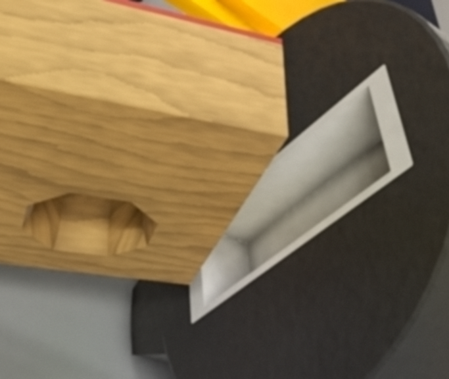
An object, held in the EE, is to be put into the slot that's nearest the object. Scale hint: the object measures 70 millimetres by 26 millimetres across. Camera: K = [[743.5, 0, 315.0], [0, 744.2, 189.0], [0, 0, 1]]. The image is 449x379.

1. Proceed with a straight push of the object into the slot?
No. Swing the object's tail end 12° up in the image and 15° toward the camera, pivoting on its leading end. Twist it 6° counterclockwise, as seen from its tail end. Shift the object 2 mm down in the image and 3 mm away from the camera. Then guide it straight in.
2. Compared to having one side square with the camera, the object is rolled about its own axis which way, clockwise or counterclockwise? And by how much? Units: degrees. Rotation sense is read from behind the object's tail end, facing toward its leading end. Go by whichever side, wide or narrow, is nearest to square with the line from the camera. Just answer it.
counterclockwise, 35°
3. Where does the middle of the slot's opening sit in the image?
(281, 202)
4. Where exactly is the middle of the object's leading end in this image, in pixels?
(231, 175)
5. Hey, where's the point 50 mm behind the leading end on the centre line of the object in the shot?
(8, 136)
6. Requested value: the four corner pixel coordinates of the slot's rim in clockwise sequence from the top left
(198, 226), (368, 85), (391, 171), (203, 307)
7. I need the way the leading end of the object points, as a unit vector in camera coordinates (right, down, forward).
[0.91, 0.16, 0.38]
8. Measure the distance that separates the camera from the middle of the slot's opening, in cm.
19.3 cm
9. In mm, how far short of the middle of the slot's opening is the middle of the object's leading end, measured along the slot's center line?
19 mm
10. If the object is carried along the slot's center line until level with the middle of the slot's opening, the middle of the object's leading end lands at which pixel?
(290, 199)
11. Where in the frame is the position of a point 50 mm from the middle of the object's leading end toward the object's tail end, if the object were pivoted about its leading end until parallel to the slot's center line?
(31, 92)
